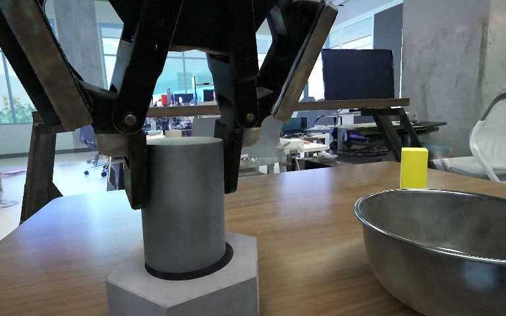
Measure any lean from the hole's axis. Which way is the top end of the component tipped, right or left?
It's tipped right.
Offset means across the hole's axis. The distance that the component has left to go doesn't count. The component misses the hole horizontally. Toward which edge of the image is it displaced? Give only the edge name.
left
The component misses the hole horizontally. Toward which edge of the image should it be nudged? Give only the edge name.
right
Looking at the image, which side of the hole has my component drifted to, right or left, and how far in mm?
Left, 2.0 mm
